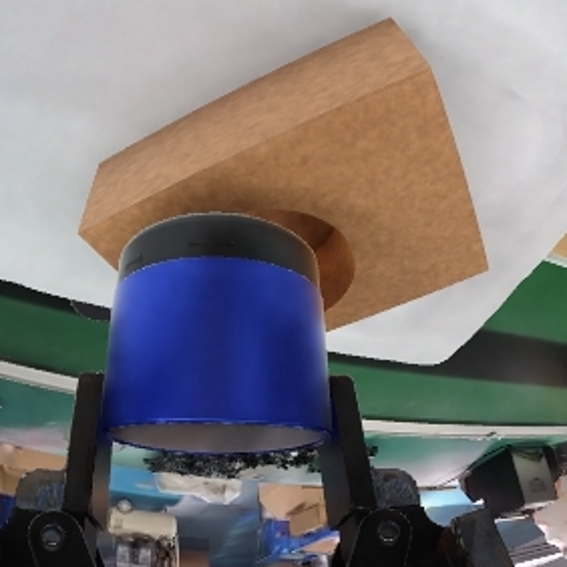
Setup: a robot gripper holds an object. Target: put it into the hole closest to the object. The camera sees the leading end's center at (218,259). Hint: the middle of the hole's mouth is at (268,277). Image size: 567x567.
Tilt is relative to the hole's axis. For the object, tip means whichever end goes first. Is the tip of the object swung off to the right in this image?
Yes.
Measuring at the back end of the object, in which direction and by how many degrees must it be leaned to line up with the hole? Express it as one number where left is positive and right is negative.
-2°
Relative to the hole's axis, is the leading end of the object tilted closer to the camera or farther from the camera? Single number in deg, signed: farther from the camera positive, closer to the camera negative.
-15
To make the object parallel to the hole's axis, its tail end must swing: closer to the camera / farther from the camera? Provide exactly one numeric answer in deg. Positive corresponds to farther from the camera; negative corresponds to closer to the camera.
-15
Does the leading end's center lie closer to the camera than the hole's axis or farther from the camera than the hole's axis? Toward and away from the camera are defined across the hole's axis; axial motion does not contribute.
Closer
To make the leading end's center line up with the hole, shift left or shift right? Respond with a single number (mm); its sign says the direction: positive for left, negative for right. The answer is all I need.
-16
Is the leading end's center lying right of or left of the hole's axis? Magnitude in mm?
Left, 16 mm
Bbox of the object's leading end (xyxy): [128, 208, 308, 296]
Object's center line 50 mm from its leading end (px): (216,427)
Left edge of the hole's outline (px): (180,280)
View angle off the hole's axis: 48°
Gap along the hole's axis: 14 mm
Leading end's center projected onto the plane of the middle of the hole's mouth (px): (218,228)
